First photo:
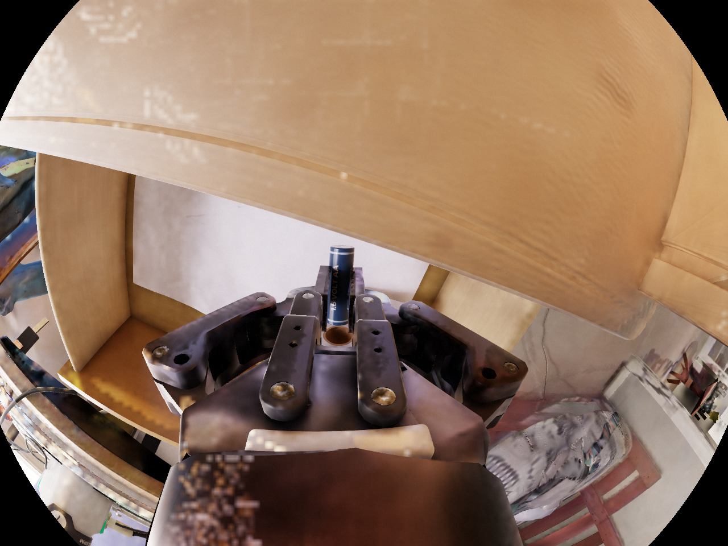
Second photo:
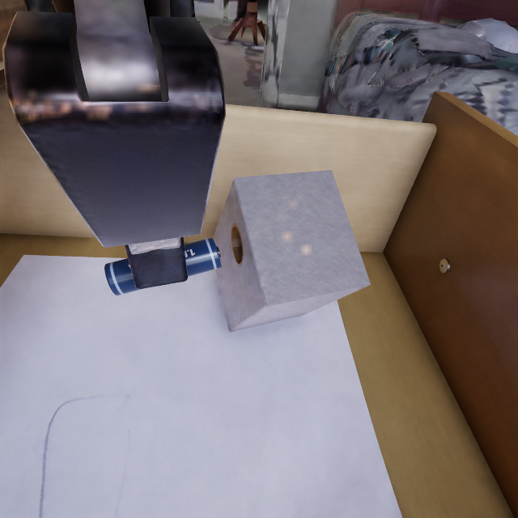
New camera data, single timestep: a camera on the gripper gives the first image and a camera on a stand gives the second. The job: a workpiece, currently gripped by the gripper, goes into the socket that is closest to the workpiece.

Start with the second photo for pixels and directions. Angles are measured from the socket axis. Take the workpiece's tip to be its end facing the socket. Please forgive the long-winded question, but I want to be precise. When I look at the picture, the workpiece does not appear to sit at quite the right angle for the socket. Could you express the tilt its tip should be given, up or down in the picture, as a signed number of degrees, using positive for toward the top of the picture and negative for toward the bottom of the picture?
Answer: -7°
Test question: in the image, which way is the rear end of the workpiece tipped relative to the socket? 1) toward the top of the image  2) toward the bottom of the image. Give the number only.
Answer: 2
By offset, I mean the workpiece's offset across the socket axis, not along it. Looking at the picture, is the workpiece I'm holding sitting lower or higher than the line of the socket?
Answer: lower
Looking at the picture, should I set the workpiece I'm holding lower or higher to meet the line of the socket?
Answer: higher
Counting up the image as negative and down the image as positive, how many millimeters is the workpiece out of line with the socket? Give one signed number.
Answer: +2 mm
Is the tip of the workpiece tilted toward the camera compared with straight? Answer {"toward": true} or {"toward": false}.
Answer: {"toward": true}
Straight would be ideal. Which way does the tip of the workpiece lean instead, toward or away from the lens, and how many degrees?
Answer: Toward the lens, 8°
